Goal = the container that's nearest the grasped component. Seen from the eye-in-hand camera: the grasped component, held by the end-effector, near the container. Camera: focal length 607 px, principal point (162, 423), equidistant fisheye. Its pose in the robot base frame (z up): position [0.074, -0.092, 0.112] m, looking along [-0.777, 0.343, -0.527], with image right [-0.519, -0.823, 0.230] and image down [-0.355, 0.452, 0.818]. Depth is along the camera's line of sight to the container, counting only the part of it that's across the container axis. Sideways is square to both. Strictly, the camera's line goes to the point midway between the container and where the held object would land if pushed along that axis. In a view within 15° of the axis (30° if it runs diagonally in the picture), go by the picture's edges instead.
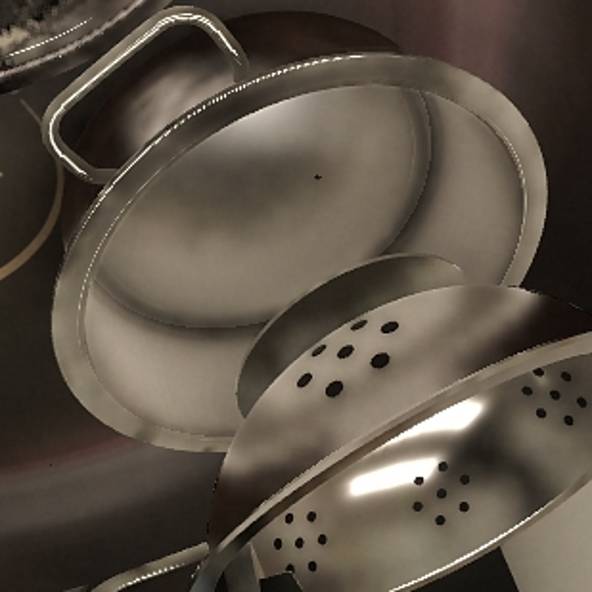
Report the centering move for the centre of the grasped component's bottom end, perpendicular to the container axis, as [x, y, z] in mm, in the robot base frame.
[19.8, 0.9, 0.0]
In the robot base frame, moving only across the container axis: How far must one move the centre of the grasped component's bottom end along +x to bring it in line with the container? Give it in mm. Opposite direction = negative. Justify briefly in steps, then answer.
Move right ≈ -1.3 mm, along [-0.02, -1.00, 0.00]
Move to the far side ≈ -19.8 mm, along [-1.00, 0.02, 0.00]
x: -1.3 × -0.02 + -19.8 × -1.0 = 19.8 mm
=> +19.8
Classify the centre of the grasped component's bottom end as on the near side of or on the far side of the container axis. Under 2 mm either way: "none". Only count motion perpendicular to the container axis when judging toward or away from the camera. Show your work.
Leading end at (359, 355), container at (326, 305)
Gap along the axis ≈ 1.1 mm
Pushed straight in, it lands at (357, 351)
Its miss has a component of 55.2 px to the far side
Scale that way ≈ 2.79 px/mm
Offset = 55.2 / 2.79 = 19.8 mm
=> far side
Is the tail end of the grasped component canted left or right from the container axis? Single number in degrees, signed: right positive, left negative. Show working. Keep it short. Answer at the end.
Leading end at (359, 355)
30 mm back along its center line: (425, 474)
If it were straight, that would be at (420, 477)
The difference has a component of 5.8 px right
At about 5.21 px/mm, that's 5.8 / 5.21 = 1.1 mm
Its tail end leans asin(1.1 / 30) = 2° that way, so its leading end points left
=> +2
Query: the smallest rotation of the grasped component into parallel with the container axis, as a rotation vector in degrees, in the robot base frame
[-2, 0, 0]
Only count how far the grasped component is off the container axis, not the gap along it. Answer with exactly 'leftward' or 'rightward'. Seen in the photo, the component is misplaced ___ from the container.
rightward
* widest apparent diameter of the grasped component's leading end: 262 px
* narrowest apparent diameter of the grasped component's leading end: 143 px
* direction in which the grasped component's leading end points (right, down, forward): [-0.26, -0.80, 0.55]
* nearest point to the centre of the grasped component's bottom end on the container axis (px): (328, 310)
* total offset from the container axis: 19.8 mm
